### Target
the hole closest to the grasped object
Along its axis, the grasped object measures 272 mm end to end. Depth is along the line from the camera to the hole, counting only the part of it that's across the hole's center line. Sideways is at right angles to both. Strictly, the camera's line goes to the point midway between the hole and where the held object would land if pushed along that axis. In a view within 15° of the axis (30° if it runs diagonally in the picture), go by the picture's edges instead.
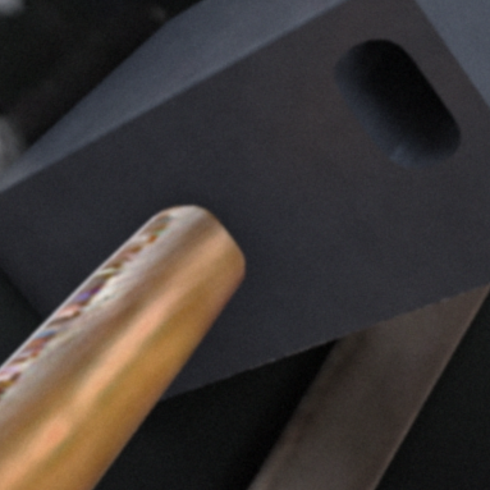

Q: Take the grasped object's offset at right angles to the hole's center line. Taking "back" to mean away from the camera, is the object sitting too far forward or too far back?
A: too far back
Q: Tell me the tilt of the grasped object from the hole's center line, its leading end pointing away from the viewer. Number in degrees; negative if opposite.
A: -1
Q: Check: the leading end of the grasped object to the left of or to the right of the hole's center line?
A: left
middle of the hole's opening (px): [395, 105]
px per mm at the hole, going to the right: 10.1
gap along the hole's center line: 9.5 mm
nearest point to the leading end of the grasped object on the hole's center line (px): [355, 156]
